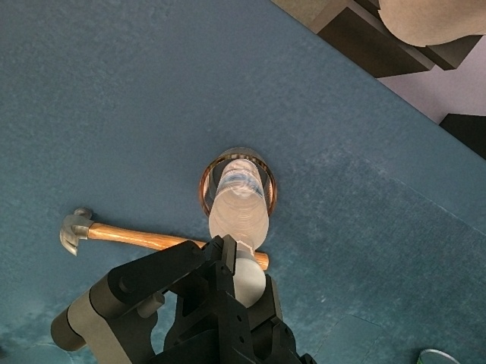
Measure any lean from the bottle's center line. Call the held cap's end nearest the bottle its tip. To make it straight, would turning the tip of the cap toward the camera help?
Yes
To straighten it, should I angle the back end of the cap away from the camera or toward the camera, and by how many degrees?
Away from the camera, 8 degrees
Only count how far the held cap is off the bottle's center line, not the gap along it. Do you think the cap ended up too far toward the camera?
Yes
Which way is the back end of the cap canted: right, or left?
It's canted right.
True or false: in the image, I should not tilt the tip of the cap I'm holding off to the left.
True
